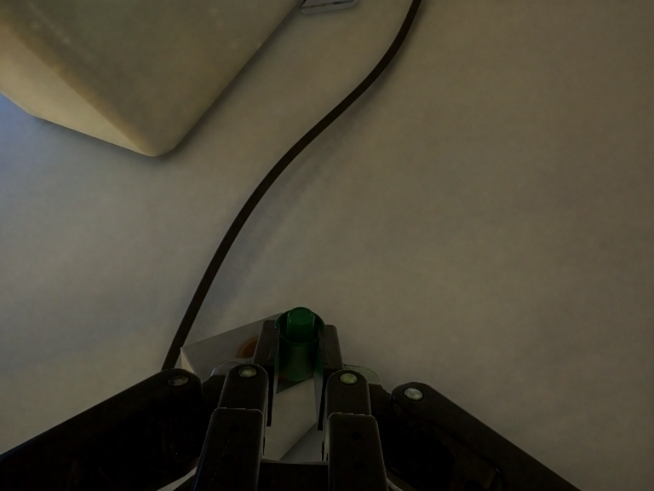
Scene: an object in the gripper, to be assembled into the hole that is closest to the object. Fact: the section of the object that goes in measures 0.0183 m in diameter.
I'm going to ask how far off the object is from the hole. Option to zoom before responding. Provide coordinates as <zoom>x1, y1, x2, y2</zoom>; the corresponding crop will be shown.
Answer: <zoom>200, 250, 390, 440</zoom>
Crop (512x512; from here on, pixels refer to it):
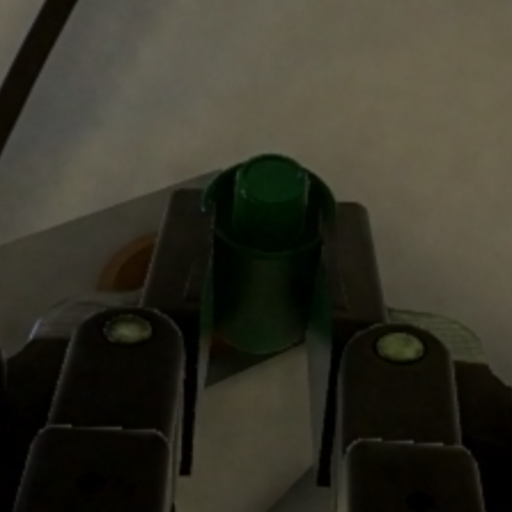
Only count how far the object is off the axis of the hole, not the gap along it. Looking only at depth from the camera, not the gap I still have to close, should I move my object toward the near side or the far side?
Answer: Toward the far side.
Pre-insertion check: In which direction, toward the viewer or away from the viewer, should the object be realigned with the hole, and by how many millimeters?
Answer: Away from the viewer, 6 mm
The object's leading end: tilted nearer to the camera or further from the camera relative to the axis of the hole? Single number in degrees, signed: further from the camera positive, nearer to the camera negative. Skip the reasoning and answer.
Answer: 4
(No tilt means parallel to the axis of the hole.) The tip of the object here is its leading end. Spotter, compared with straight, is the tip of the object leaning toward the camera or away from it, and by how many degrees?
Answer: Away from the camera, 4°
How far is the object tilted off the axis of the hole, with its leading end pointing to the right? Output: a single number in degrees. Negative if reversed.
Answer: 0
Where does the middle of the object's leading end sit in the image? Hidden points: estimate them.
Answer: (259, 310)
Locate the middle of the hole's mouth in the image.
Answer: (188, 289)
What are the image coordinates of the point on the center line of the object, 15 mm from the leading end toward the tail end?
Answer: (266, 241)
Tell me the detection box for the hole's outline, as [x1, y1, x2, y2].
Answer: [111, 236, 263, 348]
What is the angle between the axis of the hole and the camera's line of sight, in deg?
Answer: 45°
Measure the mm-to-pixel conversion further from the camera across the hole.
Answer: 4.8
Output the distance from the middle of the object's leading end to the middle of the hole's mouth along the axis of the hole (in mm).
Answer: 3 mm
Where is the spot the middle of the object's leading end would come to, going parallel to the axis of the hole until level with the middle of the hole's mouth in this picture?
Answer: (258, 324)
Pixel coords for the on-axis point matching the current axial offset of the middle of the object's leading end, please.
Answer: (189, 275)
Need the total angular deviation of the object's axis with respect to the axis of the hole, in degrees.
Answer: 4°
